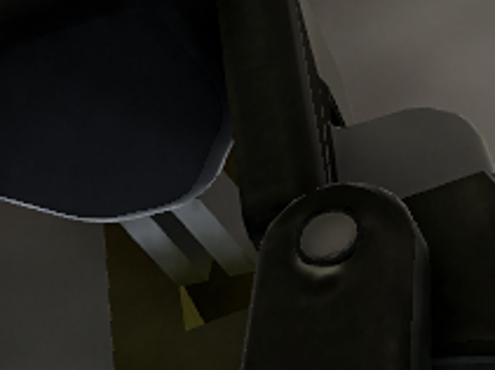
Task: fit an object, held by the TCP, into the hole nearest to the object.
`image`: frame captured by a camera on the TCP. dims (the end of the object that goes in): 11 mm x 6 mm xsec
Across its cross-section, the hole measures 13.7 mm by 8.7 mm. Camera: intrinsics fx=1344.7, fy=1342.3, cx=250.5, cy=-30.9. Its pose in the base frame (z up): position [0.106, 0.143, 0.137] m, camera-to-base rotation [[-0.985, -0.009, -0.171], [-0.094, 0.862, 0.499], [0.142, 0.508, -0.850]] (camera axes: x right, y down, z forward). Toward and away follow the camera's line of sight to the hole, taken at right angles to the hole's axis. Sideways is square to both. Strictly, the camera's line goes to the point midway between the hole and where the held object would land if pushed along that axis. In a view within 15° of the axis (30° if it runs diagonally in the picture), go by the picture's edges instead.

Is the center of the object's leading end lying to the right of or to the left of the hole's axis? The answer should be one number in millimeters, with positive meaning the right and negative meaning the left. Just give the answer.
-0.1
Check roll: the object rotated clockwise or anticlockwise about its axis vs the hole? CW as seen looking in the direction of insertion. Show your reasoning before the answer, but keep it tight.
Across its leading end, its midline runs from (184, 265) to (265, 247)
Matched to the hole, that would run from (183, 279) to (265, 233)
So it's rolled about 22° clockwise
Answer: Clockwise
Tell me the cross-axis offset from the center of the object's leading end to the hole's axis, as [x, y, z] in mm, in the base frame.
[-0.4, -0.2, 1.8]
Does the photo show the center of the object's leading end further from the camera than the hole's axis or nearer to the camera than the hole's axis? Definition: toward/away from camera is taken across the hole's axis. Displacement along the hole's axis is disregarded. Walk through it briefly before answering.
Leading end at (224, 256), hole at (237, 281)
Gap along the axis ≈ 2.6 mm
Pushed straight in, it lands at (232, 271)
Its miss has a component of 11.5 px further from the camera
Scale that way ≈ 6.1 px/mm
Offset = 11.5 / 6.1 = 1.9 mm
Answer: Further
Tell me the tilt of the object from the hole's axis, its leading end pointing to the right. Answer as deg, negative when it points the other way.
11
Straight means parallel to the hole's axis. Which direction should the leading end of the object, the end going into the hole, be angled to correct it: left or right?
left
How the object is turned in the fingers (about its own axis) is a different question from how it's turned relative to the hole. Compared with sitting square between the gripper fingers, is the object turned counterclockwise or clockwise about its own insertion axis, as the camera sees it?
Clockwise
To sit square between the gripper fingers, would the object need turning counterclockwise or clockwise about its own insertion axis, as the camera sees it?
Counterclockwise
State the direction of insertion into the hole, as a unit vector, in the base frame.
[-0.43, 0.90, 0.00]
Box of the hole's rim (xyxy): [178, 234, 301, 331]
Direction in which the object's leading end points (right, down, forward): [0.51, 0.70, 0.50]
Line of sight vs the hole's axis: 47°
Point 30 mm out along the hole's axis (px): (135, 86)
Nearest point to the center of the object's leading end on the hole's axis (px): (229, 266)
